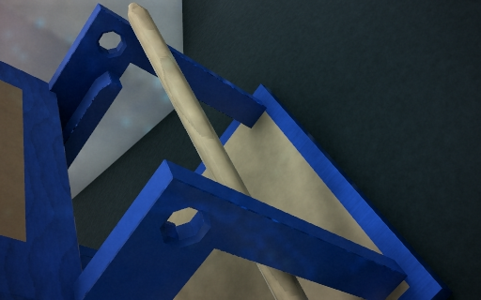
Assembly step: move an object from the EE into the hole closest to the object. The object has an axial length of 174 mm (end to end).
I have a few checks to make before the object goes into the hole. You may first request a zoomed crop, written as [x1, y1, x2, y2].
[80, 0, 180, 100]
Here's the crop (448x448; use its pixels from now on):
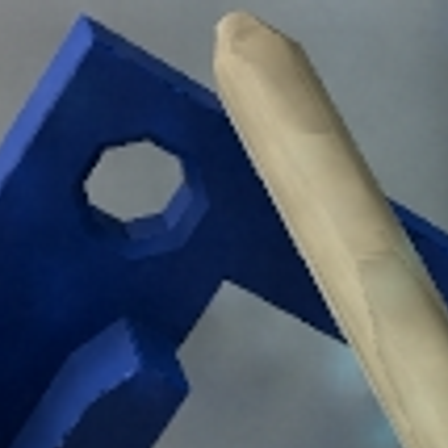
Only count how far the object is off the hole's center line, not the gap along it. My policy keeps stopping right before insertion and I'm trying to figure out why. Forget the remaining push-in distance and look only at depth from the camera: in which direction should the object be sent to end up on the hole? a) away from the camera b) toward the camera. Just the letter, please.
a
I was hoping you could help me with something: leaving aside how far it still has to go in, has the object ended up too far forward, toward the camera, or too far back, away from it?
forward
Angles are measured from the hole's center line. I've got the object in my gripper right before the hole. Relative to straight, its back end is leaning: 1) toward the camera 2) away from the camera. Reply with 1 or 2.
2
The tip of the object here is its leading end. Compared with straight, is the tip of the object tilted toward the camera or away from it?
The tip is tilted 26.8° toward the camera.
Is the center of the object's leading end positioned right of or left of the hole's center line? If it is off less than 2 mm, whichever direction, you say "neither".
Right
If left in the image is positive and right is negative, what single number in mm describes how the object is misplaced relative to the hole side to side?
-14.8 mm
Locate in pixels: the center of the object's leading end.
[234, 24]
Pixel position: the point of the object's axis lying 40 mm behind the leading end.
[414, 357]
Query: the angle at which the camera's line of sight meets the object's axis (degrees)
46.9 degrees
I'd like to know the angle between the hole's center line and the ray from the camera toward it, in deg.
22.8 degrees
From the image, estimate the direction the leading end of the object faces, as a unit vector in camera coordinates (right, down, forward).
[-0.45, -0.80, 0.40]
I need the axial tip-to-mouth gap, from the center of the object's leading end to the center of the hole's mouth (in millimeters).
8.3 mm
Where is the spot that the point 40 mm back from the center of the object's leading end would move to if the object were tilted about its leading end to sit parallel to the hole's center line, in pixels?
[335, 190]
